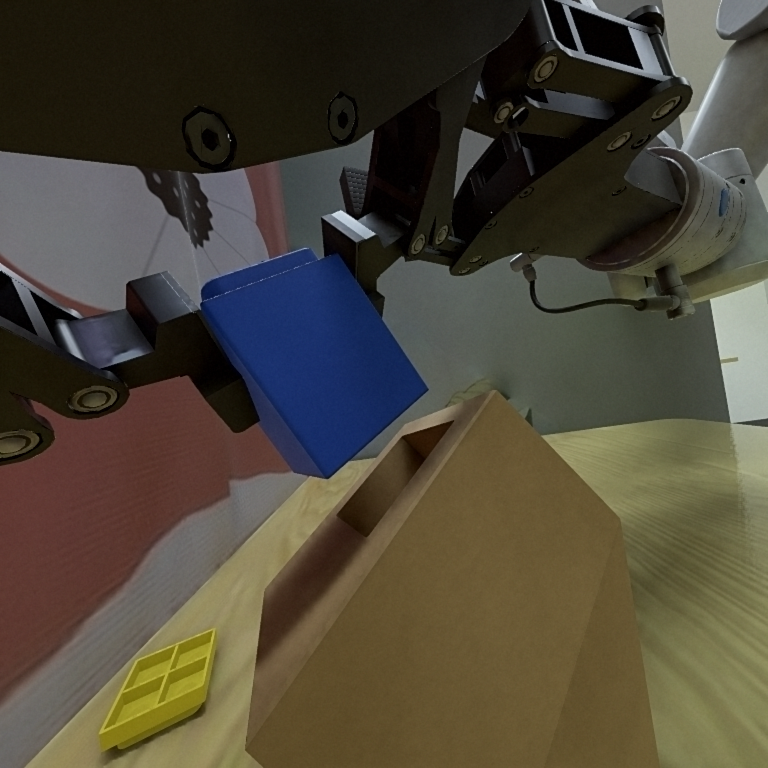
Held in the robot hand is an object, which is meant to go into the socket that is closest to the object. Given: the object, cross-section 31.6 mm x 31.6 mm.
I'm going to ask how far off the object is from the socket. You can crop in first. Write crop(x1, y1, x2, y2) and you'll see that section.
crop(70, 220, 490, 640)
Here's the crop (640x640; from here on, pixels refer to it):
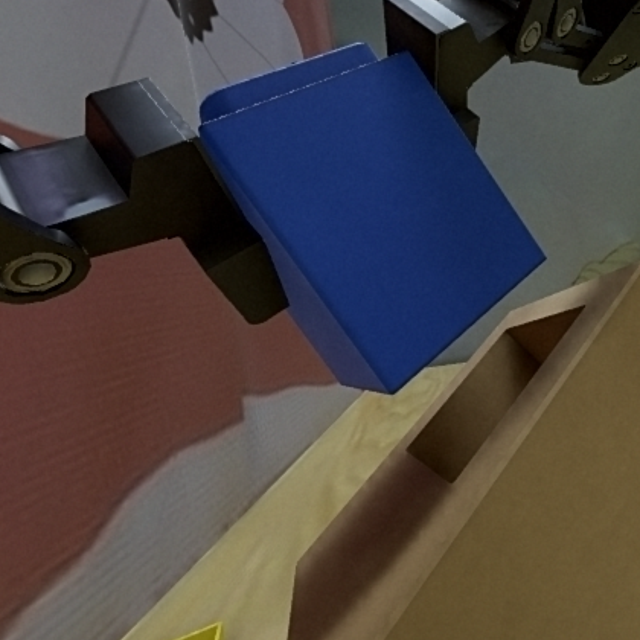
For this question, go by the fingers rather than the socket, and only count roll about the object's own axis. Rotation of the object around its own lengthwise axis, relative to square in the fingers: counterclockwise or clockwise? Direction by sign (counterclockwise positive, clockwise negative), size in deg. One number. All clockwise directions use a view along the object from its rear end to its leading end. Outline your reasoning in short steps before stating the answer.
Across its leading end, its midline runs from [361, 389] to [498, 275]
Square in the fingers, that would run from [359, 389] to [501, 274]
So it's rolled about 5° counterclockwise
Answer: 5
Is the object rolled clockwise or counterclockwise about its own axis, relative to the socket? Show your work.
Across its leading end, its midline runs from [361, 389] to [498, 275]
Matched to the socket, that would run from [359, 389] to [501, 274]
So it's rolled about 5° counterclockwise
Answer: Counterclockwise
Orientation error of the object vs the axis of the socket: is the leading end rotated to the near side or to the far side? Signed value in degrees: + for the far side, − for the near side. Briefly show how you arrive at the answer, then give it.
If it were straight, the object would be seen about 85° from end-on
It's seen about 80° from end-on
Its rear end leans 85 - 80 = 5° to the near side, so its leading end points to the far side
Answer: 5
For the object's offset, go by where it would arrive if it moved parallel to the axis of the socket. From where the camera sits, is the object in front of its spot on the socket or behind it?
in front
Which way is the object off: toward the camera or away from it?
Toward the camera, 4.2 mm.
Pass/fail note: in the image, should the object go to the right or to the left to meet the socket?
To the left
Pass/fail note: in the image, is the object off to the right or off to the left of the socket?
Off to the right
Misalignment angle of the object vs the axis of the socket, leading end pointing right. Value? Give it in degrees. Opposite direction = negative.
-9
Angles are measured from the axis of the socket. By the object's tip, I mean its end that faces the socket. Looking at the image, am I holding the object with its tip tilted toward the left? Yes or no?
Yes
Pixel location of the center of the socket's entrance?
[487, 384]
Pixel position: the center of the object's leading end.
[437, 326]
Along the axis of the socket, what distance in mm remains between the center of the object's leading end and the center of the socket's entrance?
14.2 mm
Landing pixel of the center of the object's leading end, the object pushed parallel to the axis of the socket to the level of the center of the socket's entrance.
[495, 384]
